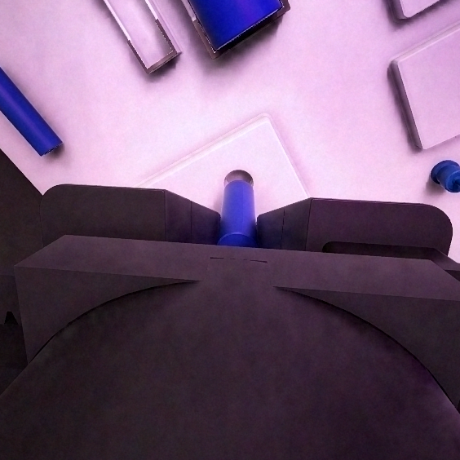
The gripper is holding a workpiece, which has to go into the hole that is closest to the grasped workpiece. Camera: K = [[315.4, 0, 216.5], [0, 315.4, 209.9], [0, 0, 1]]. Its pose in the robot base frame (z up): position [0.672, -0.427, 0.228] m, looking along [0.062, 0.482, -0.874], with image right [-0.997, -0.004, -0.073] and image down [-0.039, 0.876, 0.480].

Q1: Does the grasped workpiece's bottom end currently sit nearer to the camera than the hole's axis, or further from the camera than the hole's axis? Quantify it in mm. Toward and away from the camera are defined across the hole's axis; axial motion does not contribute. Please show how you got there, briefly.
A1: Leading end at (238, 193), hole at (238, 183)
Gap along the axis ≈ 16.9 mm
Pushed straight in, it lands at (239, 180)
Its miss has a component of 3.1 px nearer to the camera
Scale that way ≈ 1.61 px/mm
Offset = 3.1 / 1.61 = 1.9 mm
Final answer: nearer, 1.9 mm
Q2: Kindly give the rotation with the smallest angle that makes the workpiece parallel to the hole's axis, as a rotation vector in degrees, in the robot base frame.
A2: [1, 0, 0]
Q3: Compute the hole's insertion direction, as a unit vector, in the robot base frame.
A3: [0.00, 0.00, -1.00]
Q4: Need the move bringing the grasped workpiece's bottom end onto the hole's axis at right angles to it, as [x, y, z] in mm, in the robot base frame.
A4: [0.2, 1.9, 0.0]
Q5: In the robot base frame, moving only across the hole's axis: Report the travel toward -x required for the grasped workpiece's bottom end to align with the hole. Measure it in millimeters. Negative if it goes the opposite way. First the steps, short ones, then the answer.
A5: Move to the right ≈ -0.2 mm, along [-1.00, -0.01, 0.00]
Move further from the camera ≈ 1.9 mm, along [-0.01, 1.00, 0.00]
x: -0.2 × -1.0 + 1.9 × -0.01 = 0.2 mm
Final answer: -0.2
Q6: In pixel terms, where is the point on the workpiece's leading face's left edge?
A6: (223, 193)
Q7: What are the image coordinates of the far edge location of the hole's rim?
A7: (238, 197)
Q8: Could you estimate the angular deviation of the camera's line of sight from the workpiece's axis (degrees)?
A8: 26 deg
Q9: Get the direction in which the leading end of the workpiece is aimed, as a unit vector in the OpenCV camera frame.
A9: [0.07, -0.49, 0.87]
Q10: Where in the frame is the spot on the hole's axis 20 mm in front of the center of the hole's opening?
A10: (238, 199)
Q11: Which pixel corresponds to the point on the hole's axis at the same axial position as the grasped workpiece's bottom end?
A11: (238, 196)
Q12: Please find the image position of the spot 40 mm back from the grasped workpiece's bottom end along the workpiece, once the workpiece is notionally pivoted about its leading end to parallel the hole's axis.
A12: (237, 235)
